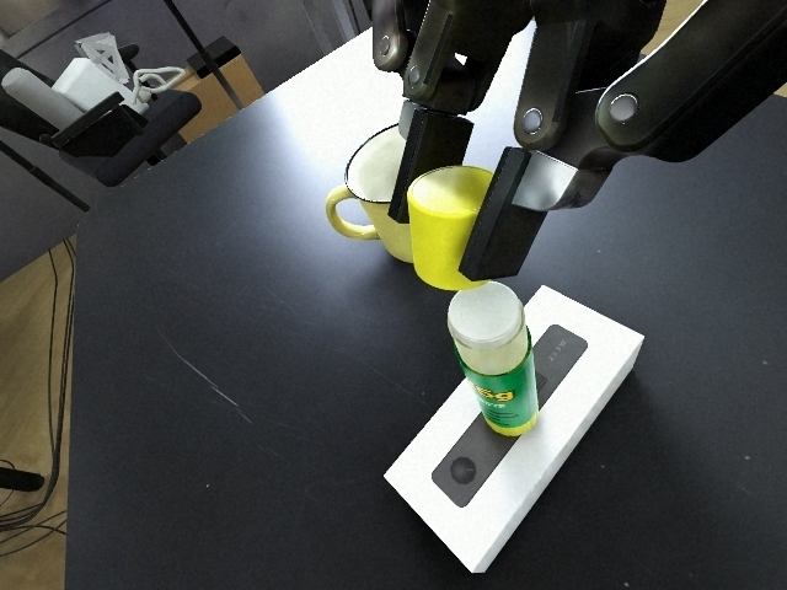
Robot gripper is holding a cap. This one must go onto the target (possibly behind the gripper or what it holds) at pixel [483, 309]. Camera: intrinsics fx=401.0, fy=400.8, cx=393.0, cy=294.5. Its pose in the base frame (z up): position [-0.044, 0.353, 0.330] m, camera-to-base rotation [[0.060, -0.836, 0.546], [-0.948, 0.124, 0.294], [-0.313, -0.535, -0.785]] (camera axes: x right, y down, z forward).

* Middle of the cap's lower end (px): [456, 261]
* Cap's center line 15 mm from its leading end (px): [456, 225]
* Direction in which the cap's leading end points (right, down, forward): [0.12, 0.71, 0.69]
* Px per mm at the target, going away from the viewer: 2.5
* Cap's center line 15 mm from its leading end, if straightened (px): [448, 233]
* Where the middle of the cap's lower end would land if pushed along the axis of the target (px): [461, 275]
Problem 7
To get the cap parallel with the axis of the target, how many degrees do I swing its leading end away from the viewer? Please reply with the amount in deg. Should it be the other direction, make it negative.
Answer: 10.1
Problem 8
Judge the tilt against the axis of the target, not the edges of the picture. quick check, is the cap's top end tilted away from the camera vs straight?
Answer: yes
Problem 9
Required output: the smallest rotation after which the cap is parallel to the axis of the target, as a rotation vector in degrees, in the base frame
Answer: [-10, -12, 0]
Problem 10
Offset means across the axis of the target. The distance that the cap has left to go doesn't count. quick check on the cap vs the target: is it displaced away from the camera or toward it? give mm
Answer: away from the camera, 16.6 mm
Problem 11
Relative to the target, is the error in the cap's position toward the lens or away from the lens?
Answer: Away from the lens
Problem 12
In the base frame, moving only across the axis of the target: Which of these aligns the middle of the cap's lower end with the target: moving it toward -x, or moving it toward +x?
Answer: -x
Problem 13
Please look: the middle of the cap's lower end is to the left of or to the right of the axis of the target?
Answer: Left
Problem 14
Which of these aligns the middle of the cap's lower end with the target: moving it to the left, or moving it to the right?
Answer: Right
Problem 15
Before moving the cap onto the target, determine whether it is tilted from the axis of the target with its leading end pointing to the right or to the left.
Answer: Left
